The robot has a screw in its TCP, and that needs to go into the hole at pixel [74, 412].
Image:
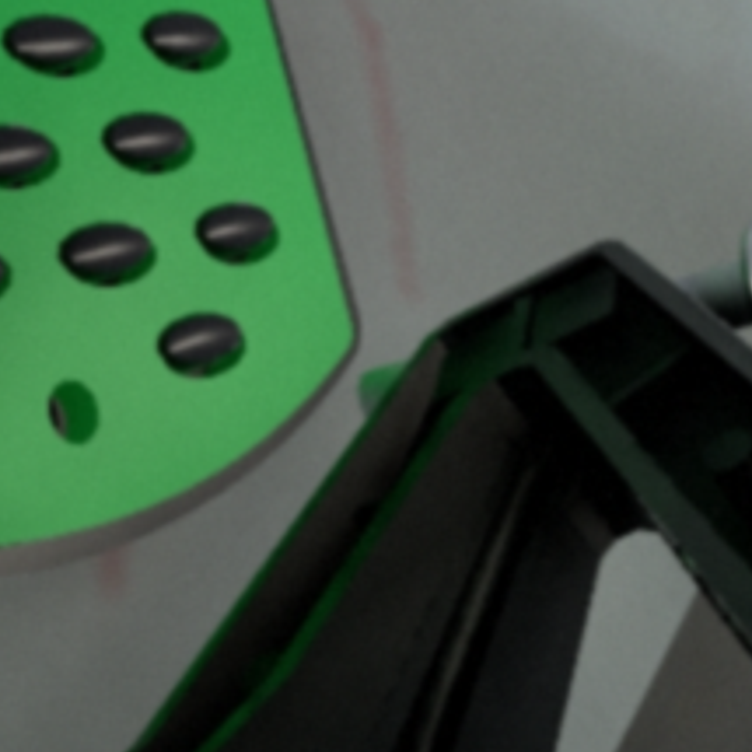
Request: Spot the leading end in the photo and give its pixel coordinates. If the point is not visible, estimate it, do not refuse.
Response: (376, 399)

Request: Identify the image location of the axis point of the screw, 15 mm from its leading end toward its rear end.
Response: (570, 343)

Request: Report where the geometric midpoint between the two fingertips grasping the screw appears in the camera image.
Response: (570, 340)

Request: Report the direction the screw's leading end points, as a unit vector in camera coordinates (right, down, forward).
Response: [-0.82, 0.29, 0.49]

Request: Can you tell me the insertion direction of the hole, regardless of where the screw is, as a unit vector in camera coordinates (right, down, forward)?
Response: [-0.81, 0.29, 0.51]

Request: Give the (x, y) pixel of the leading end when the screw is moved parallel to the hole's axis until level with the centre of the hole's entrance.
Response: (171, 457)

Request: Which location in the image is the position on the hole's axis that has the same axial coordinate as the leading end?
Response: (282, 348)

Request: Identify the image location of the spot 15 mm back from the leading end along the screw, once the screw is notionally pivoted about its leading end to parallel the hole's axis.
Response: (567, 345)

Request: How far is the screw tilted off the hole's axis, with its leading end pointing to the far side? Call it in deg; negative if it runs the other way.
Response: -2

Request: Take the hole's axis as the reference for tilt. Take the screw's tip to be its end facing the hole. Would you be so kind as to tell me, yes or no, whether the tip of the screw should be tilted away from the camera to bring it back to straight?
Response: Yes

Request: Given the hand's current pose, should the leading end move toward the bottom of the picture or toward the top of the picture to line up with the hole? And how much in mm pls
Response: 4.7 mm up

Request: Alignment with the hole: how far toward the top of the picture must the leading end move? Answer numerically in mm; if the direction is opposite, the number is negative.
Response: +4.7

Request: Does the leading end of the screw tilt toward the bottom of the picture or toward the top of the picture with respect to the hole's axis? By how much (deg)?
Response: 0 degrees

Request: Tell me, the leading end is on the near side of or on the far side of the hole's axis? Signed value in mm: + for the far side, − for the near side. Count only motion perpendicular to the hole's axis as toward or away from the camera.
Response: +7.6

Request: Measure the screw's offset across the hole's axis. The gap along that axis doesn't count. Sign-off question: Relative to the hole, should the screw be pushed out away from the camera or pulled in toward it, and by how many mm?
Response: In toward the camera, 7.6 mm

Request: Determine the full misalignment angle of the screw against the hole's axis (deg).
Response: 2
